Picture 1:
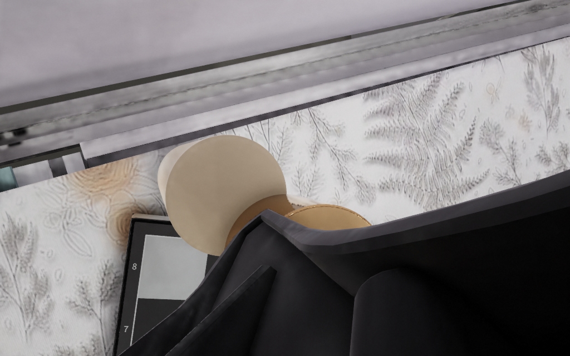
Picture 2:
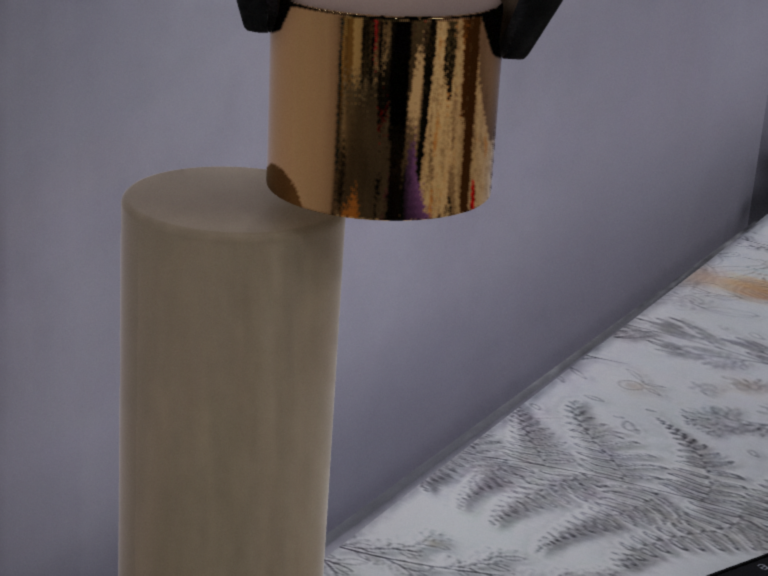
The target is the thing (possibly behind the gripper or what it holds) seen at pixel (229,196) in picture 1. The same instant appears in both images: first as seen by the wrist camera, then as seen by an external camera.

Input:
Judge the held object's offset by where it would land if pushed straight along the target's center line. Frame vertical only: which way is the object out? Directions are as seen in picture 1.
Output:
Toward the bottom
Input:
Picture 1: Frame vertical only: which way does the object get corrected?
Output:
Toward the top
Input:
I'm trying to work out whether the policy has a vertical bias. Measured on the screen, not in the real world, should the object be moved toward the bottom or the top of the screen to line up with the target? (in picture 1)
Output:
Top
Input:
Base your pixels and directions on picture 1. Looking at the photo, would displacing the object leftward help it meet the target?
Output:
Yes
